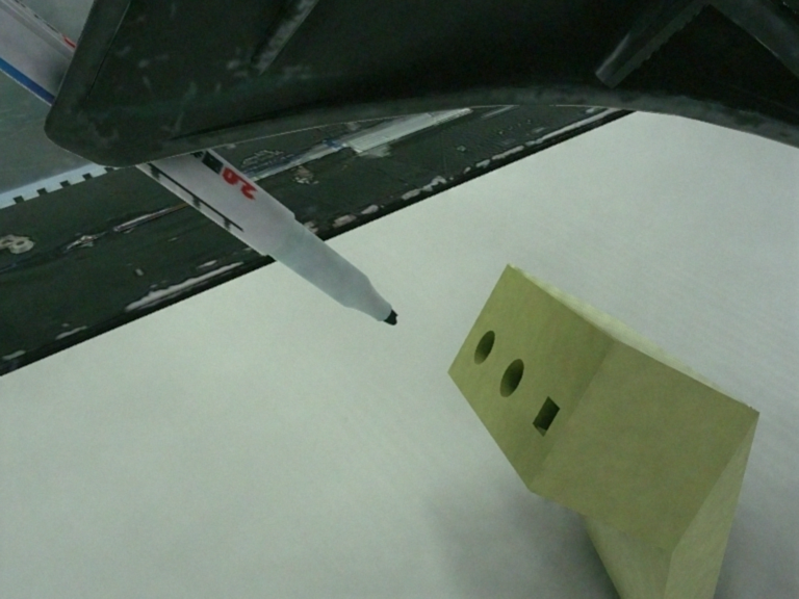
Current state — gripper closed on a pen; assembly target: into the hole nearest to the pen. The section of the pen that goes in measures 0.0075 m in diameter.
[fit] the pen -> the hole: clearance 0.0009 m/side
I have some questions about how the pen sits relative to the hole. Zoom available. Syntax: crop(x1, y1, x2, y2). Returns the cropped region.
crop(240, 70, 600, 430)
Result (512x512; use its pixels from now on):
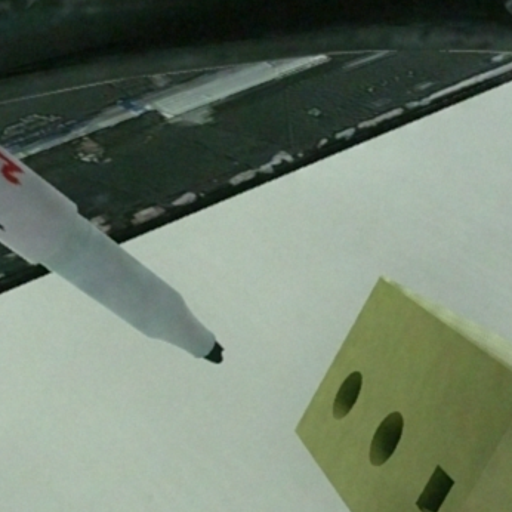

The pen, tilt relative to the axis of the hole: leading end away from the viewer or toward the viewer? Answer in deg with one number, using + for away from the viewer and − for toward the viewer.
14

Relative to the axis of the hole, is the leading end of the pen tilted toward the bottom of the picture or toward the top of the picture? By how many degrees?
10 deg down

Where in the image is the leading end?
[223, 359]

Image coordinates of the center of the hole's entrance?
[386, 438]

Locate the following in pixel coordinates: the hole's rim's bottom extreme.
[373, 465]

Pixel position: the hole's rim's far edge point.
[374, 433]

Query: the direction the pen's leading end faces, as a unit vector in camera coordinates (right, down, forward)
[0.69, 0.53, 0.50]

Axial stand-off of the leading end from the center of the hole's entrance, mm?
29.2 mm

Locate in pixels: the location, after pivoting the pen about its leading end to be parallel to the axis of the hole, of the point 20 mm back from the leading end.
[103, 303]

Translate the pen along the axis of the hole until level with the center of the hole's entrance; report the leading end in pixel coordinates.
[385, 436]

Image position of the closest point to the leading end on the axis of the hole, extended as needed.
[223, 362]
